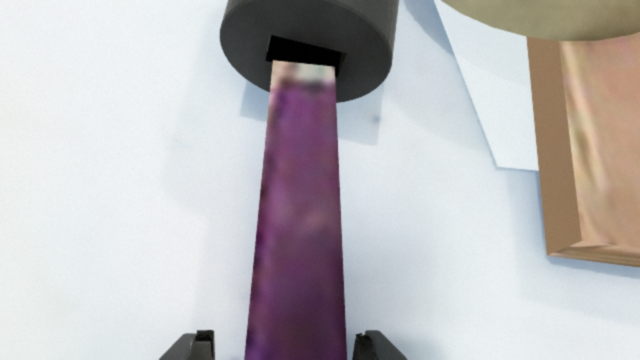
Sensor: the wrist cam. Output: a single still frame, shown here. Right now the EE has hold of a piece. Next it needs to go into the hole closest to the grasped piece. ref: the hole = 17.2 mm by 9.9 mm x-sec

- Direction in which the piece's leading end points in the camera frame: [0.01, -0.91, 0.41]
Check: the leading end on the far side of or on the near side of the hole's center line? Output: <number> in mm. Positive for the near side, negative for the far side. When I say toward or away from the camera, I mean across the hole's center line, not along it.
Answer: -3
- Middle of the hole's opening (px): [305, 57]
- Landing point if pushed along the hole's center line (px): [304, 65]
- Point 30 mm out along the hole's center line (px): [281, 177]
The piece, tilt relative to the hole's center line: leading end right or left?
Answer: Left
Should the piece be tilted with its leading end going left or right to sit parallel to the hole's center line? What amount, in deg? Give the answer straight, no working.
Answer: Right, 8 degrees
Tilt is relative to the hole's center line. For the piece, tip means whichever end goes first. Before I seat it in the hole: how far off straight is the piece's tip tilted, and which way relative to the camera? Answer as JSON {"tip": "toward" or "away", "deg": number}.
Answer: {"tip": "away", "deg": 2}
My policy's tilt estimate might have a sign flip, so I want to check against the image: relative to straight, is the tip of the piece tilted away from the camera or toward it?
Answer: The tip is tilted away from the camera.
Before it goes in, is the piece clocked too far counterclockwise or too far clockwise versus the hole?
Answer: counterclockwise
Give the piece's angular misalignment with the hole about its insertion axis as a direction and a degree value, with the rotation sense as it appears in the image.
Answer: anticlockwise 7 deg
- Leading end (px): [303, 73]
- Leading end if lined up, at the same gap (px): [303, 65]
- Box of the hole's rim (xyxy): [265, 34, 347, 77]
